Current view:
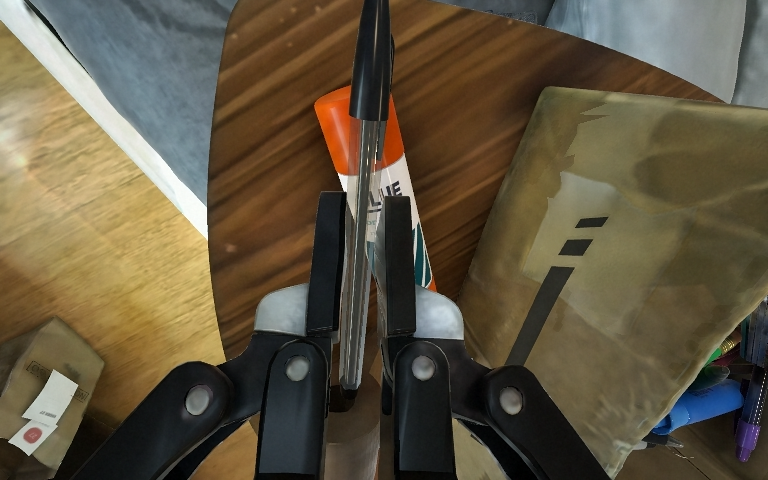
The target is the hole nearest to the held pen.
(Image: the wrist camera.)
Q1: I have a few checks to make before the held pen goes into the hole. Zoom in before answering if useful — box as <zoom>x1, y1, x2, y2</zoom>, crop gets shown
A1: <zoom>300, 340, 400, 440</zoom>
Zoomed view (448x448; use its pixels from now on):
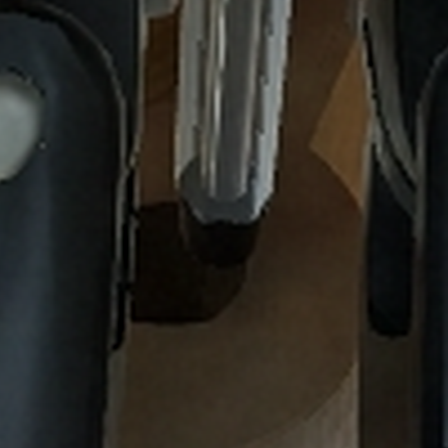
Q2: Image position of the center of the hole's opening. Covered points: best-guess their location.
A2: [169, 262]
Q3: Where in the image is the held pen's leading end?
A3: [219, 242]
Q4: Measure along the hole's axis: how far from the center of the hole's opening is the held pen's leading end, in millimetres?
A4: 1.1 mm
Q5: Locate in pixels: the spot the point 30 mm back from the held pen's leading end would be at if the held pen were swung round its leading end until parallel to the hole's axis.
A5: [235, 2]
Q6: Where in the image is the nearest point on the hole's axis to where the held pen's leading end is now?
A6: [169, 253]
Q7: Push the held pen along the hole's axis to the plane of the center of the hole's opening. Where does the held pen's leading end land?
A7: [219, 251]
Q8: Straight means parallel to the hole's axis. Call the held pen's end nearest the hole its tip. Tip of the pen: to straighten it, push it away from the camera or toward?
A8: Toward
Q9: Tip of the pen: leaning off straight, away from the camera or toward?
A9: Away
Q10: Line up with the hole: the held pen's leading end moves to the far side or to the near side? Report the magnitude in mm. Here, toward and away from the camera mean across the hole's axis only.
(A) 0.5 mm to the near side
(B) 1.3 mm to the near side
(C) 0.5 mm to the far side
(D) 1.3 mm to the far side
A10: B
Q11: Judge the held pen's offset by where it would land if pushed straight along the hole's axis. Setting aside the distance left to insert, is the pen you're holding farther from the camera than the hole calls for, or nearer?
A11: Farther
